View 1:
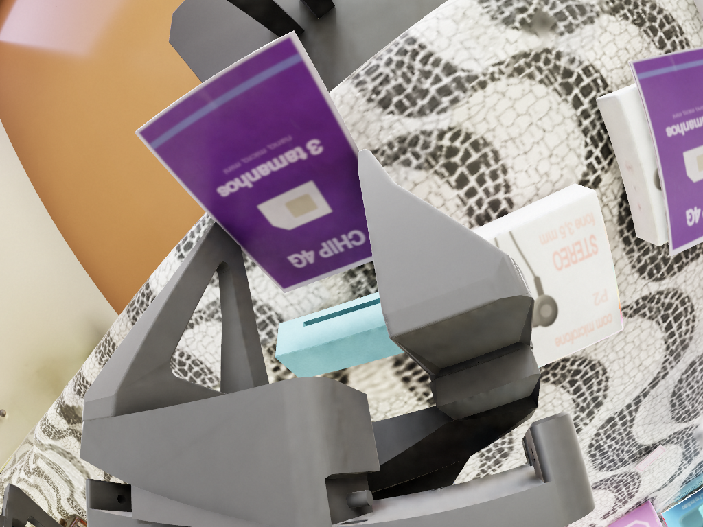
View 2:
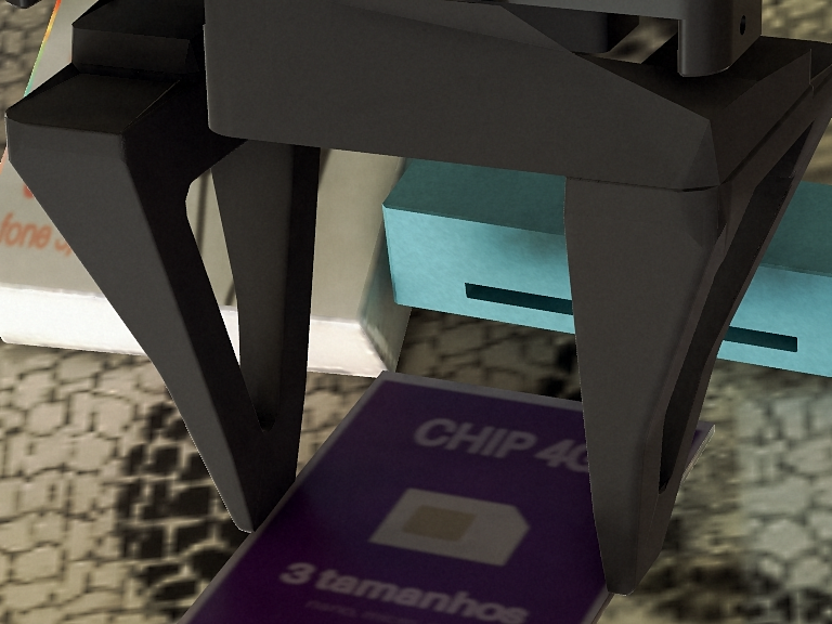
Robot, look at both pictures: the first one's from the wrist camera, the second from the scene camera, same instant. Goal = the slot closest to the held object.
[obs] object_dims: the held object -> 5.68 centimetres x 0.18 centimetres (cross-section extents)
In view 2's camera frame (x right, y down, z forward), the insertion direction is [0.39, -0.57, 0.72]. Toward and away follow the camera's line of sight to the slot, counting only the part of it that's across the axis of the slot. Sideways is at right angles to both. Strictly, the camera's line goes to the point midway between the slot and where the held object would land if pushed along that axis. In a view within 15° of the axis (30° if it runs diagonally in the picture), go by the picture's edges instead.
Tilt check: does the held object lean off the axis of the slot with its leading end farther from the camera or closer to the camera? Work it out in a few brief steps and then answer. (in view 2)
Leading end at (545, 400)
50 mm back along its center line: (422, 572)
If it were straight, that would be at (425, 601)
The difference has a component of 22.3 px closer to the camera
At about 4.57 px/mm, that's 22.3 / 4.57 = 4.9 mm
Its tail end leans asin(4.9 / 50) = 6° that way, so its leading end points farther from the camera
Answer: Farther
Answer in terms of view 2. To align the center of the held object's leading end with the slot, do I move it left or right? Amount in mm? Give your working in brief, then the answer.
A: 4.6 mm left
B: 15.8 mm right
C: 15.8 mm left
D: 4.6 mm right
Leading end at (545, 400), slot at (627, 317)
Gap along the axis ≈ 25.8 mm
Pushed straight in, it lands at (600, 308)
Its miss has a component of 27.9 px left
Scale that way ≈ 6.04 px/mm
Offset = 27.9 / 6.04 = 4.6 mm
Answer: D
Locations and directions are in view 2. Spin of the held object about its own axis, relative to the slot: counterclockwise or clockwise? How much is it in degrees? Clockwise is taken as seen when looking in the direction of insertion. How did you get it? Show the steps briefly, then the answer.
Across its leading end, its midline runs from (383, 375) to (715, 427)
Matched to the slot, that would run from (383, 371) to (715, 430)
So it's rolled about 1° counterclockwise
Answer: Counterclockwise, 1°
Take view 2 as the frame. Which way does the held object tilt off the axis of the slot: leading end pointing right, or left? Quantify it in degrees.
Right, 3°
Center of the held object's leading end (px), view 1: (342, 270)
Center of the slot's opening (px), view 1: (357, 307)
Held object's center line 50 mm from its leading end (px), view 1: (278, 183)
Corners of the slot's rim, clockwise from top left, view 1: (303, 321), (415, 286), (416, 291), (303, 327)
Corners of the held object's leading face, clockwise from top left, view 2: (383, 370), (715, 422), (715, 432), (383, 379)
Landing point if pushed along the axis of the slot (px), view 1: (366, 306)
